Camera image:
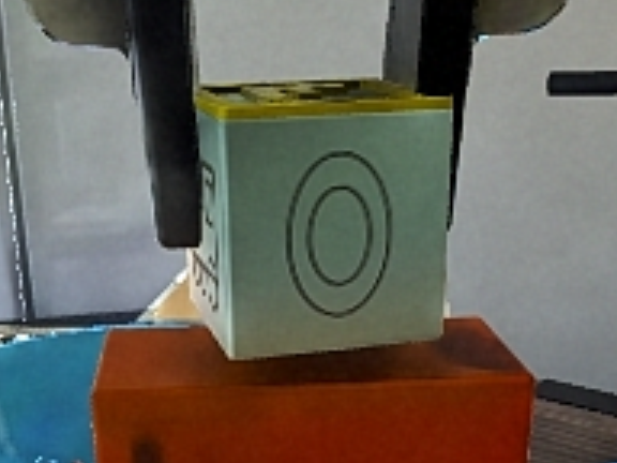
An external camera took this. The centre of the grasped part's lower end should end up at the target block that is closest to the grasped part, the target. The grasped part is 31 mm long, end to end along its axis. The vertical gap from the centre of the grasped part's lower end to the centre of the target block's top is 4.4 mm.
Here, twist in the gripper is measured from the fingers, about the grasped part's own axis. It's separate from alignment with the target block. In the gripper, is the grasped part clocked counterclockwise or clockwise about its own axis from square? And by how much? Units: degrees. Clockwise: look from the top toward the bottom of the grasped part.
counterclockwise, 11°
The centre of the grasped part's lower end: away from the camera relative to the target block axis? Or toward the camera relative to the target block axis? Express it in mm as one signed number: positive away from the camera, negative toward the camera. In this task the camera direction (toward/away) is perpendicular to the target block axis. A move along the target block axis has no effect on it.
0.2
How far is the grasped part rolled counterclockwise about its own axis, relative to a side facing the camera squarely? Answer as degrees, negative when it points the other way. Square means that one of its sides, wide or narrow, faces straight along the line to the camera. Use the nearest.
15
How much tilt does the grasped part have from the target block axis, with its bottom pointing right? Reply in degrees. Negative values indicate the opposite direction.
1
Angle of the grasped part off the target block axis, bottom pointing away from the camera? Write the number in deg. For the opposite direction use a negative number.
1
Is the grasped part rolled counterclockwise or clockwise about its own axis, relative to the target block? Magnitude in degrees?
counterclockwise, 9°
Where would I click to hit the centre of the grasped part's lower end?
(308, 319)
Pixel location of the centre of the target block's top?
(306, 349)
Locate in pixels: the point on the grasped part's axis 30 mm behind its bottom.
(305, 98)
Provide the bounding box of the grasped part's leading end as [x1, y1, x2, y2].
[189, 284, 444, 363]
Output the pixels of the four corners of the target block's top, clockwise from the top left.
(104, 326), (482, 314), (539, 376), (87, 393)
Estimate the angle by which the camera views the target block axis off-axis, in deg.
71°
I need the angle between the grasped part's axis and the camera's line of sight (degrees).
73°
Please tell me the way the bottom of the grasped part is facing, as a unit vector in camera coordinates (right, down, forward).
[0.02, 0.92, 0.40]
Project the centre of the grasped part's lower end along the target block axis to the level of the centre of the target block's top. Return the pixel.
(308, 349)
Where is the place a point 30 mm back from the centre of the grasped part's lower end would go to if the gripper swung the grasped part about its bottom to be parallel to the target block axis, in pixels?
(308, 98)
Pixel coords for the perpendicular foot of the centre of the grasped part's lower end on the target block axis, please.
(306, 319)
